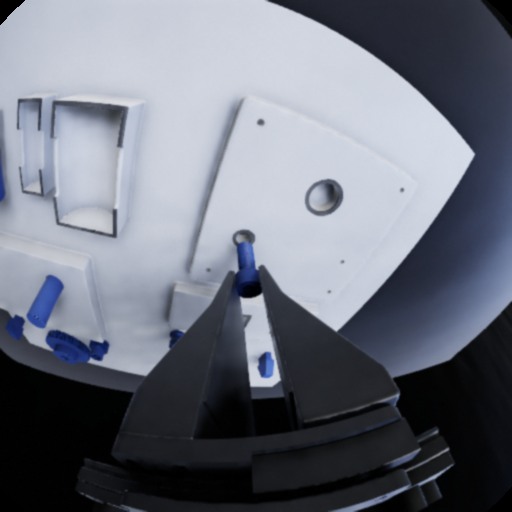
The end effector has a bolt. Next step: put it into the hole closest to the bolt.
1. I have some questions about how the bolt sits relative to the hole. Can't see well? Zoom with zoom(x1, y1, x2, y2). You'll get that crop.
zoom(190, 210, 290, 310)
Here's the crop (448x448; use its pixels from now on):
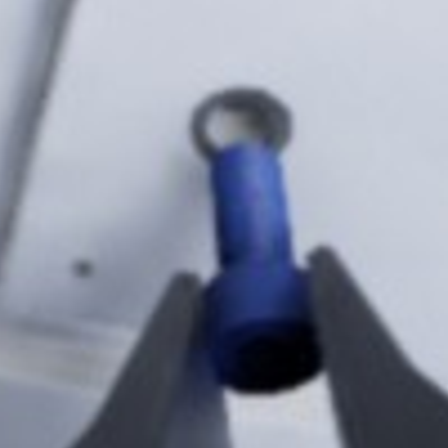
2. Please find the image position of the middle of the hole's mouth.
(241, 129)
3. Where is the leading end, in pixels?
(245, 168)
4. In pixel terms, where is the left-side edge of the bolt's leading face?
(210, 171)
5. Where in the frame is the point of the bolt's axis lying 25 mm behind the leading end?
(264, 334)
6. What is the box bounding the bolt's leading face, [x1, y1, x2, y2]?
[210, 141, 280, 193]
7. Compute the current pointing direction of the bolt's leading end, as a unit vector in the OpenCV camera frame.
[-0.11, -0.70, 0.71]
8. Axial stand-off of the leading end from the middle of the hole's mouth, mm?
8 mm
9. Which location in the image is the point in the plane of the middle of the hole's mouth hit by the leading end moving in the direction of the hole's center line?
(241, 126)
